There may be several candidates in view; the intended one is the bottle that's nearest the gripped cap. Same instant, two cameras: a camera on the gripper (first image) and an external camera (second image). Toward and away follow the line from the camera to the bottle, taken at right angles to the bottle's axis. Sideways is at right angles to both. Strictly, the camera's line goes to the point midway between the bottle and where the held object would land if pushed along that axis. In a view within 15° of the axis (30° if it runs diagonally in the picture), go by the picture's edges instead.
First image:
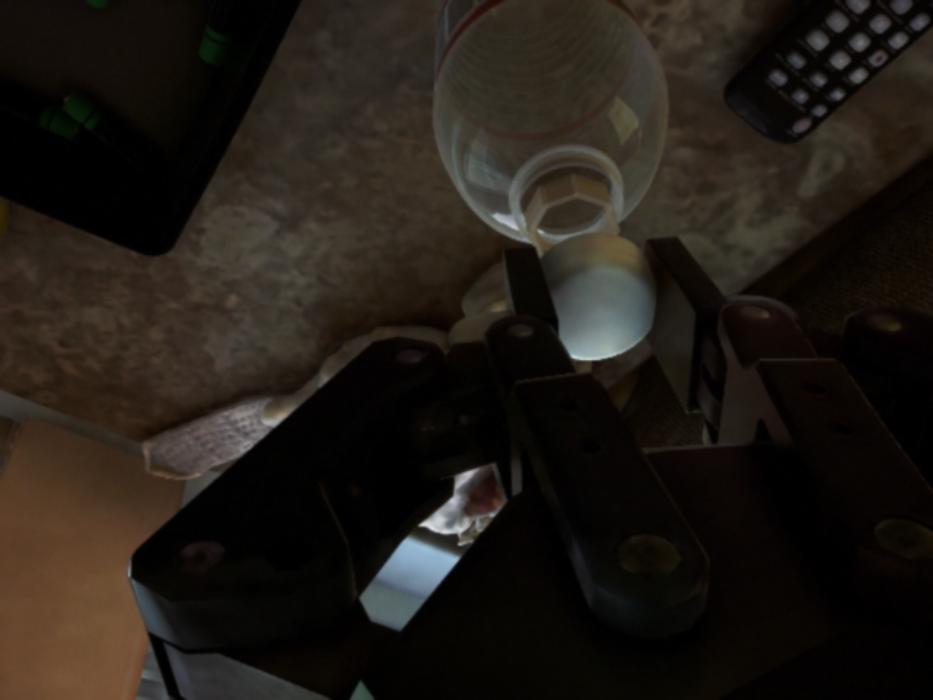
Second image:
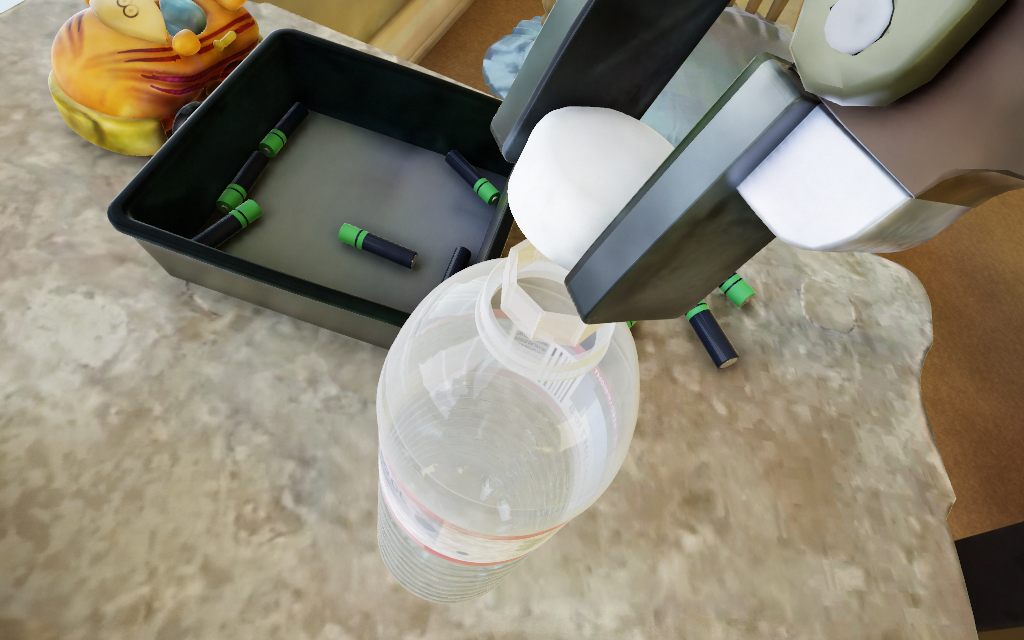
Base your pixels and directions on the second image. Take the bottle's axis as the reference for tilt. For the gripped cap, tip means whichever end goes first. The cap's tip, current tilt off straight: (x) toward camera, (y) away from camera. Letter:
x
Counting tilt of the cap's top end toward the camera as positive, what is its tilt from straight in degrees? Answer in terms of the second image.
-4°
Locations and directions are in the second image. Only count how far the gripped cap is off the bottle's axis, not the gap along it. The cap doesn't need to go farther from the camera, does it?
Yes, it does.
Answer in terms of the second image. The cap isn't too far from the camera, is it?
No, it isn't.
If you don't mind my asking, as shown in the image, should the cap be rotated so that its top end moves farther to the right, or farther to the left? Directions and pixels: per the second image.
Its top end should move 6° farther to the left.
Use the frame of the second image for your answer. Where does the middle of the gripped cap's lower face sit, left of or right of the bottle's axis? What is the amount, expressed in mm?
0.3 mm left
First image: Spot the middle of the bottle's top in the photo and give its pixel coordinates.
(573, 231)
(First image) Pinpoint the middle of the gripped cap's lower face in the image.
(589, 285)
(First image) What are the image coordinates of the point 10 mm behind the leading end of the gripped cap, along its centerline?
(597, 312)
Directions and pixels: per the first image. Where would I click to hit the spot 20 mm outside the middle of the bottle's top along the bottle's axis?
(585, 288)
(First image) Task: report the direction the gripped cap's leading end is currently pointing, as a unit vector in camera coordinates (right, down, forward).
[-0.05, -0.61, 0.79]
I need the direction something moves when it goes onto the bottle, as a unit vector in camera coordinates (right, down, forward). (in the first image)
[-0.03, -0.71, 0.70]
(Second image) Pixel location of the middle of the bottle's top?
(563, 275)
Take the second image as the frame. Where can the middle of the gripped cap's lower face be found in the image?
(589, 214)
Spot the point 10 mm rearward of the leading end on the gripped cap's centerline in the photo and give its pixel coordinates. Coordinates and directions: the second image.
(619, 166)
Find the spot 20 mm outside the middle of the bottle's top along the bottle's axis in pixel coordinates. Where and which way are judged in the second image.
(599, 196)
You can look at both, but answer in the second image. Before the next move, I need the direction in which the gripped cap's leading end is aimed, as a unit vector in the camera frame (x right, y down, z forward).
[-0.32, 0.54, 0.78]
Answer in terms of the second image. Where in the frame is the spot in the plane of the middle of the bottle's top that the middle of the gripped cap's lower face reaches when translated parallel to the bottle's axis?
(559, 281)
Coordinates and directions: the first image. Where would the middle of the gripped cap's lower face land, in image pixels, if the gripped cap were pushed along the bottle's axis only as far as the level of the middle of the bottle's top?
(578, 236)
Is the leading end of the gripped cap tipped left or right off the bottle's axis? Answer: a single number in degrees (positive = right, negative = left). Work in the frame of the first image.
-3
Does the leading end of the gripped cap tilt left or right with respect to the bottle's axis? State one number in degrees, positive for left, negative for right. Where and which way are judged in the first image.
3
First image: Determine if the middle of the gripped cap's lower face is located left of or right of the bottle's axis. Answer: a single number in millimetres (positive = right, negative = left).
0.8
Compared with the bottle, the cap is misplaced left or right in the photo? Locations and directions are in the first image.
Right
